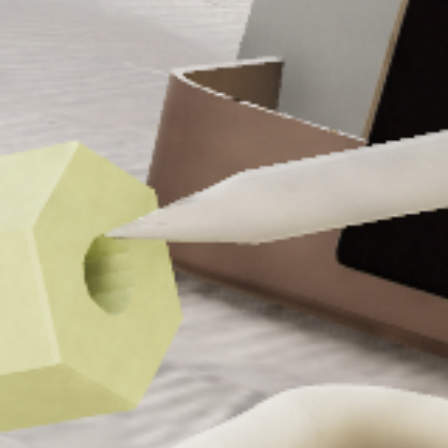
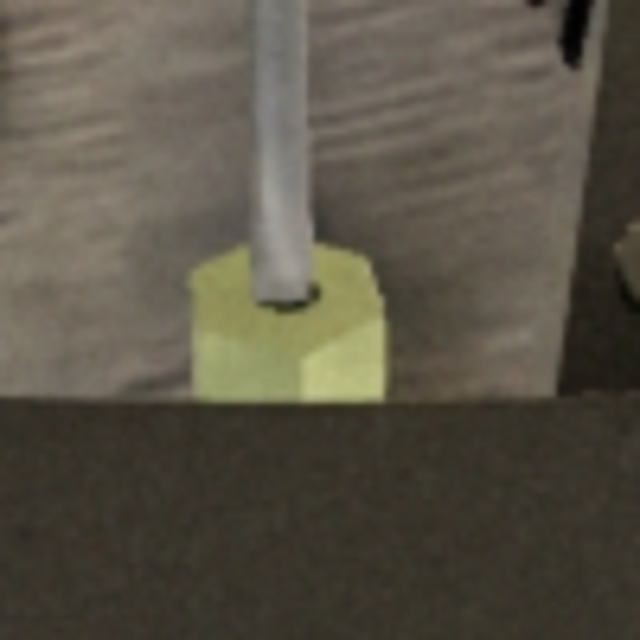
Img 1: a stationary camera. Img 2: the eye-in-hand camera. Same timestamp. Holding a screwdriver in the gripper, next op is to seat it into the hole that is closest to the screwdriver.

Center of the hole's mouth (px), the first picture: (109, 274)
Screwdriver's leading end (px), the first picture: (122, 232)
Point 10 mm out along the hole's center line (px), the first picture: (214, 254)
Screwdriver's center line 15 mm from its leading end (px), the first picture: (281, 200)
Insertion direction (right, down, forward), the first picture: [-0.88, 0.19, 0.44]
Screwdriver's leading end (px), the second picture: (281, 300)
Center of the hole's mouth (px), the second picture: (286, 293)
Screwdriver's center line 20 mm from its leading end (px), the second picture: (279, 135)
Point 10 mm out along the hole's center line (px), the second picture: (285, 214)
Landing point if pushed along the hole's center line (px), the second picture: (281, 311)
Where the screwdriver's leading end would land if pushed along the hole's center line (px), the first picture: (107, 235)
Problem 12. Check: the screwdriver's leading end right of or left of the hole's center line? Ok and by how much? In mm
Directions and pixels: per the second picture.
0.5 mm left
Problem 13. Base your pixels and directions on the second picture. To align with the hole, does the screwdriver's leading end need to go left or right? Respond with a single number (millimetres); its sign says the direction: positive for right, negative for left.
+0.5
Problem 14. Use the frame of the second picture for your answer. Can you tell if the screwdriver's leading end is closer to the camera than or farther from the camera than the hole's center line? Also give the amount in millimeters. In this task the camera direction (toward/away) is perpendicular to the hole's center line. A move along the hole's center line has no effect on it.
3.1 mm closer
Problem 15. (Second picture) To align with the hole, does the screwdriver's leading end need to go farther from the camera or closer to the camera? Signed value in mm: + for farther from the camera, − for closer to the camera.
+3.1
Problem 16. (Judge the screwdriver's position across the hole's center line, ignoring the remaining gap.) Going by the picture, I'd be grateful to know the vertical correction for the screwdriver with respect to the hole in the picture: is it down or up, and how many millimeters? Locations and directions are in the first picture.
Down, 3.1 mm
